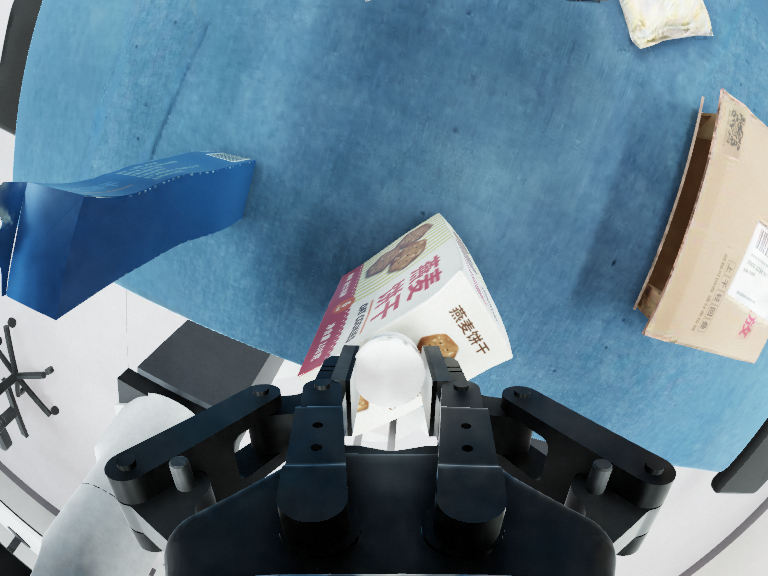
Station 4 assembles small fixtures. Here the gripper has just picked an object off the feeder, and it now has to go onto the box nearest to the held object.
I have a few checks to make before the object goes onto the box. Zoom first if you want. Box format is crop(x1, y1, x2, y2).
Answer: crop(290, 220, 560, 490)
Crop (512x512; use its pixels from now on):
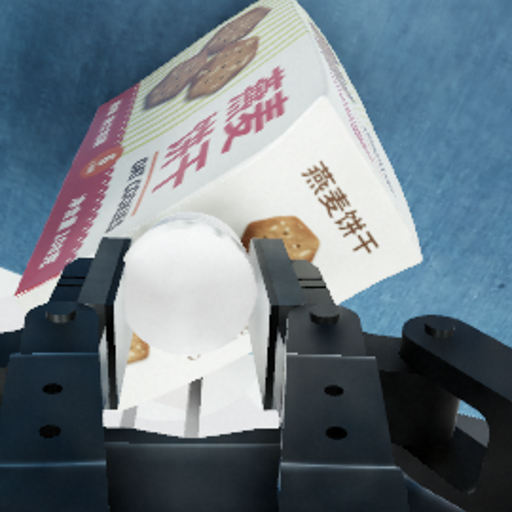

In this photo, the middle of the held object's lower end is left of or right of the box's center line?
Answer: Right

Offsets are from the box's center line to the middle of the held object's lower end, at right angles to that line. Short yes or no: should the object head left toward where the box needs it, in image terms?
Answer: Yes

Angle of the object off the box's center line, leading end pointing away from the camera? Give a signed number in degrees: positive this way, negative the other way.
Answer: 19

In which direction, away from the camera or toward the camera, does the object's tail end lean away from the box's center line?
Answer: Toward

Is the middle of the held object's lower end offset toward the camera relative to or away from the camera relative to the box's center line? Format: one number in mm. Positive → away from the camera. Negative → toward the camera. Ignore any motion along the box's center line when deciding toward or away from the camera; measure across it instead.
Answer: -20.6

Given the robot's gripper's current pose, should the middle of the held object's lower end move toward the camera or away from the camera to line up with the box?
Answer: Away

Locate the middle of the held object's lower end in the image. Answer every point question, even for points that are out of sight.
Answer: (190, 266)

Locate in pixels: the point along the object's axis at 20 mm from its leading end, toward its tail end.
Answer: (186, 290)

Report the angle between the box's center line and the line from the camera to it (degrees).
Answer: 37°

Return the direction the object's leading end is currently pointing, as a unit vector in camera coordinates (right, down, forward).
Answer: [0.06, -0.05, 1.00]

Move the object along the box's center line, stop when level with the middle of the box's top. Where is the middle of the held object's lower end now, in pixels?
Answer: (192, 246)

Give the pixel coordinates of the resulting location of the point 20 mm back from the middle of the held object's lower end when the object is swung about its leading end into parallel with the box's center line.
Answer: (185, 320)
